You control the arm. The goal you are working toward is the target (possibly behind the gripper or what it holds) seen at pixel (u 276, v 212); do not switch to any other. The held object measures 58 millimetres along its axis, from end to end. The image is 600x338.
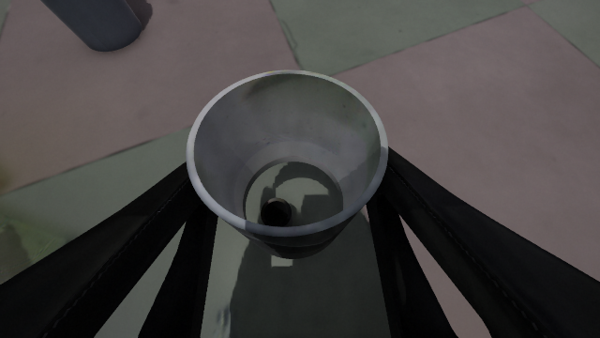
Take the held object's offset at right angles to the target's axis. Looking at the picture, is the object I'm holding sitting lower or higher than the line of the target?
higher
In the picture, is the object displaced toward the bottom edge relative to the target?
No
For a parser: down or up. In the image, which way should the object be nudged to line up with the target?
down
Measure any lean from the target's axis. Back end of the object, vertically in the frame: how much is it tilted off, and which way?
6°, up
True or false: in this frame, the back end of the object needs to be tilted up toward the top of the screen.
False
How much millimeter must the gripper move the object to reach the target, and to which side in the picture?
10.5 mm to the left
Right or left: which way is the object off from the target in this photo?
It's off to the right.
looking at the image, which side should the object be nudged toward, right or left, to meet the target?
left
